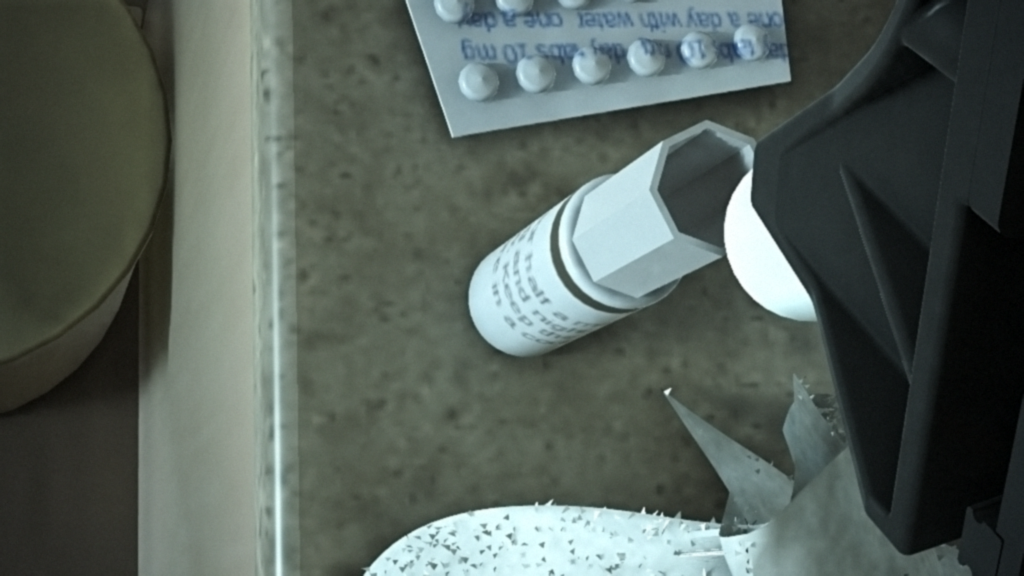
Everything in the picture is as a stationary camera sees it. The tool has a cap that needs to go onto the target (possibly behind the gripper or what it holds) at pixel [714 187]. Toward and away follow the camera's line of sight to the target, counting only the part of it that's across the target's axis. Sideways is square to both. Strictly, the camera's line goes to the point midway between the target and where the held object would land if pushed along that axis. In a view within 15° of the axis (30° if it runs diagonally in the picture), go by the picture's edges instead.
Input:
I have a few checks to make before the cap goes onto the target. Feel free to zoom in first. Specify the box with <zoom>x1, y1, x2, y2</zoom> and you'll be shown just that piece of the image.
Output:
<zoom>594, 0, 1024, 430</zoom>
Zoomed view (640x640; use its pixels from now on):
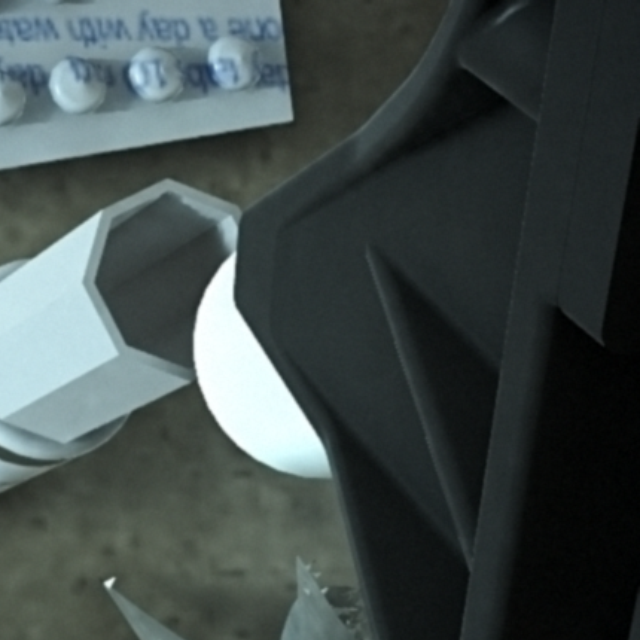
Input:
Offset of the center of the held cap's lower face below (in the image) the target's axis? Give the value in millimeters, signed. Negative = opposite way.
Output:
14.8
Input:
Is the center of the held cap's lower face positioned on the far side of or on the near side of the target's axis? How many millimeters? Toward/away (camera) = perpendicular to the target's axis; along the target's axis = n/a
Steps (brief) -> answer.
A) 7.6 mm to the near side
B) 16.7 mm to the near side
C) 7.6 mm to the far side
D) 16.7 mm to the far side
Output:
Leading end at (303, 355), target at (179, 279)
Gap along the axis ≈ 4.3 mm
Pushed straight on, it lands at (287, 362)
Its miss has a component of 57.2 px to the far side
Scale that way ≈ 7.53 px/mm
Offset = 57.2 / 7.53 = 7.6 mm
Final answer: C
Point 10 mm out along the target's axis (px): (213, 259)
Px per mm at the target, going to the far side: 7.6
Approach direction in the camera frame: [-0.28, 0.17, 0.95]
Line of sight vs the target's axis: 27 degrees
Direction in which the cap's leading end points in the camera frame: [-0.28, 0.15, 0.95]
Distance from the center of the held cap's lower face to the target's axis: 16.7 mm
